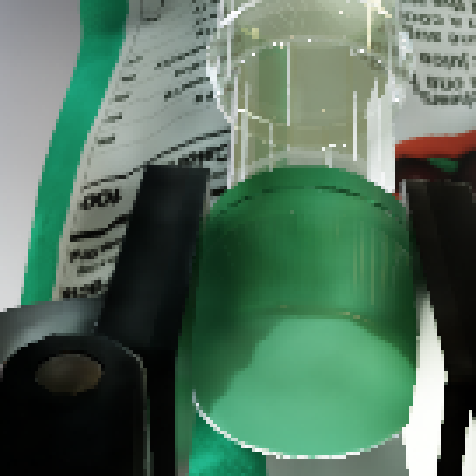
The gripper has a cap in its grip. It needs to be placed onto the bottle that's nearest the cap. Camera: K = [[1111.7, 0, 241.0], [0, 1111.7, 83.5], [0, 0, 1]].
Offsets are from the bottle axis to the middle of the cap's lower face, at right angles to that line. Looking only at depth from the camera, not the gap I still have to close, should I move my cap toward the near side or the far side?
Toward the far side.
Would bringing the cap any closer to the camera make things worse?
Yes
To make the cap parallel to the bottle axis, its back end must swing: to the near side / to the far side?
Far side
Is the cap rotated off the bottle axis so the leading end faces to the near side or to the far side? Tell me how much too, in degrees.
Far side, 16 degrees
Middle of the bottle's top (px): (309, 195)
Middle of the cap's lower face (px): (309, 246)
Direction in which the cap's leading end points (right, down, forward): [0.07, -0.60, 0.80]
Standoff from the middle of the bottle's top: 7.7 mm
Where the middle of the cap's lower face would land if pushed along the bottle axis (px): (309, 187)
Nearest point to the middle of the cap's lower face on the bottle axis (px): (309, 253)
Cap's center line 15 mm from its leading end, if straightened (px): (309, 372)
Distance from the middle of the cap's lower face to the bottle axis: 1.6 mm
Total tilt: 16 degrees
